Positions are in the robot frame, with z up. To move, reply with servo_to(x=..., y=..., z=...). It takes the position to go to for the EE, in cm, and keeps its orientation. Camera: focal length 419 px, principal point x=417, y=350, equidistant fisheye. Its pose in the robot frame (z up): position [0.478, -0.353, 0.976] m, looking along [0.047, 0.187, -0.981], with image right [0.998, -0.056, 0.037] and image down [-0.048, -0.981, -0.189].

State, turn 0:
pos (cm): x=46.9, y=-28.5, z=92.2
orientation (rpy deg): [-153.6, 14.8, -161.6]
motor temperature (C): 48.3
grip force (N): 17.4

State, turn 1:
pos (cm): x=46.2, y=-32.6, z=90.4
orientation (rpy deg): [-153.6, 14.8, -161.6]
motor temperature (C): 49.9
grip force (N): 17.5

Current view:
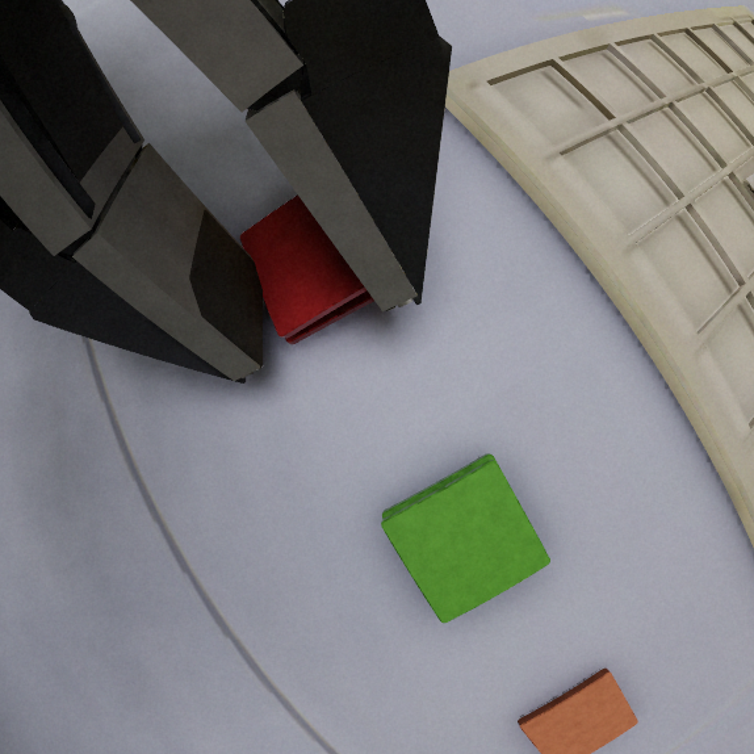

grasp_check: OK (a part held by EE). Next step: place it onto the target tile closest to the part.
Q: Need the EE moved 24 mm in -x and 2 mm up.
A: servo_to(x=43.8, y=-32.6, z=90.6)

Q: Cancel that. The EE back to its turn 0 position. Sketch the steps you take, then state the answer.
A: Now at x=46.2, y=-32.6, z=90.4
Move by x=0.7, y=4.1, z=1.8
x: 46.2 + 0.7 = 46.9
y: -32.6 + 4.1 = -28.5
z: 90.4 + 1.8 = 92.2
Answer: servo_to(x=46.9, y=-28.5, z=92.2)
